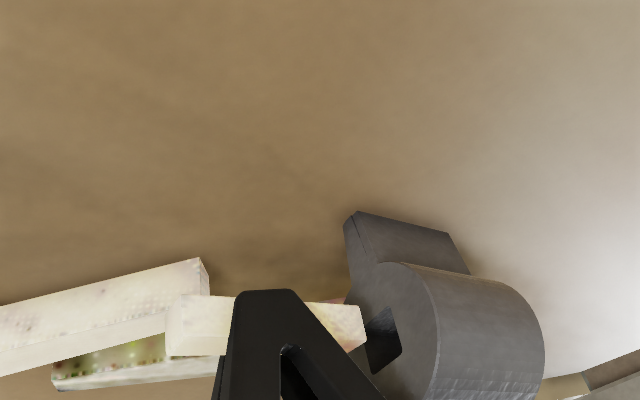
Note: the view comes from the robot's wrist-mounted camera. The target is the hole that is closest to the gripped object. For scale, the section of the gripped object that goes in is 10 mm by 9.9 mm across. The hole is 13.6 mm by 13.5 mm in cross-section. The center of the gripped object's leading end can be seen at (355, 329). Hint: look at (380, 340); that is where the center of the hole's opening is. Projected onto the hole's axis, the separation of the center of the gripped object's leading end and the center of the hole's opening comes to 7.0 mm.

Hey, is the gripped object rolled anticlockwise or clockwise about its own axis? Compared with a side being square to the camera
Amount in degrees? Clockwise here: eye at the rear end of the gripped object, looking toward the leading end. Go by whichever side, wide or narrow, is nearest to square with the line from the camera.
anticlockwise, 24°
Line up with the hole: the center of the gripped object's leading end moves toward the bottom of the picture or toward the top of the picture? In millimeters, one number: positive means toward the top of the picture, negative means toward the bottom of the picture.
-2
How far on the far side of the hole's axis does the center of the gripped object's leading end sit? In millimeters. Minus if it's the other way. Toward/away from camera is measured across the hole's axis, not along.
2
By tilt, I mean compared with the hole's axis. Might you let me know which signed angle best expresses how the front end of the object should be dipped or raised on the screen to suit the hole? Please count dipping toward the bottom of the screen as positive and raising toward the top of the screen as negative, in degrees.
+4°
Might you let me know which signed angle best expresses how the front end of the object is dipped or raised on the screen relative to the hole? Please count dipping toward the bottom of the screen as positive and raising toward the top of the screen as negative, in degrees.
-4°
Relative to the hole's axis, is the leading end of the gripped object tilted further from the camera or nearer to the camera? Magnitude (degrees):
nearer, 2°
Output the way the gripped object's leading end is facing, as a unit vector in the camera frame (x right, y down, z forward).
[0.86, 0.14, 0.49]
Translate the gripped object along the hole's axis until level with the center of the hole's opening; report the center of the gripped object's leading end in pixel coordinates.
(377, 331)
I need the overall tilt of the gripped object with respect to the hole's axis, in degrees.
4°
